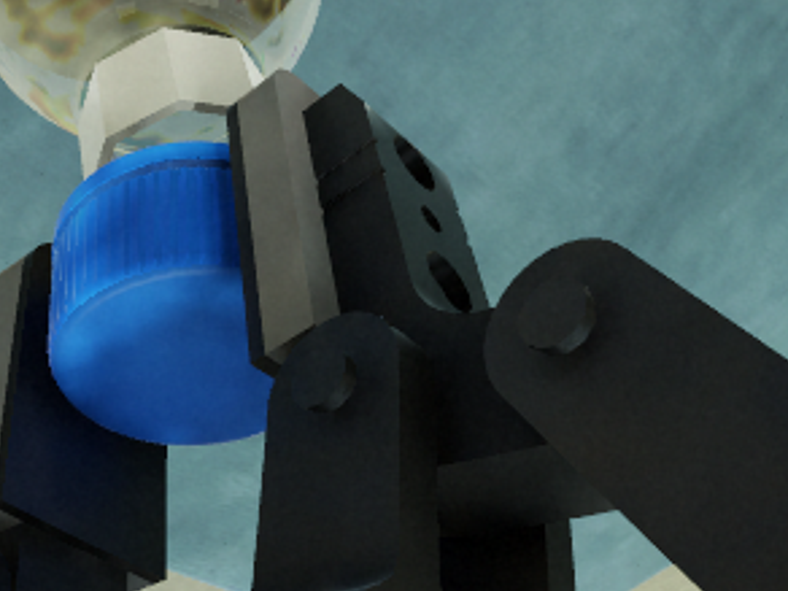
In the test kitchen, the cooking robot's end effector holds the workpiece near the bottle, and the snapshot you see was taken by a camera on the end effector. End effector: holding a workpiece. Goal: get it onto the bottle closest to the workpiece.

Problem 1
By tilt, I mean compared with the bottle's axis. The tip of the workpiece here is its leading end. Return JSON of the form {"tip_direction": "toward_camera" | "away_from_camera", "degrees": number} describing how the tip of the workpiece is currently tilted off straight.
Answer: {"tip_direction": "away_from_camera", "degrees": 2}
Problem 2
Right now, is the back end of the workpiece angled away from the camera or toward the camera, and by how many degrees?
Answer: Toward the camera, 2 degrees
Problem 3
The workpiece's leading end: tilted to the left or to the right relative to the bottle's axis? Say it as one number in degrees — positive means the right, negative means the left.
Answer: +6
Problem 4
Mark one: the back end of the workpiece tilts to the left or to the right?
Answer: left
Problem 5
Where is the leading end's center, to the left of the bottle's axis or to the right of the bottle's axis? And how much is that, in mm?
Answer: left, 1.5 mm
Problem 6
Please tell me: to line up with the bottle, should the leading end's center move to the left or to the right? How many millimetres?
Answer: right, 1.5 mm
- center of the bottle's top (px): (191, 182)
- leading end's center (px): (191, 244)
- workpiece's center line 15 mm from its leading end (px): (196, 346)
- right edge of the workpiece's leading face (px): (328, 224)
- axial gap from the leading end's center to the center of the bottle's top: 11.0 mm
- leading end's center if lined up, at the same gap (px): (205, 246)
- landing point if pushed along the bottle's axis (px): (178, 180)
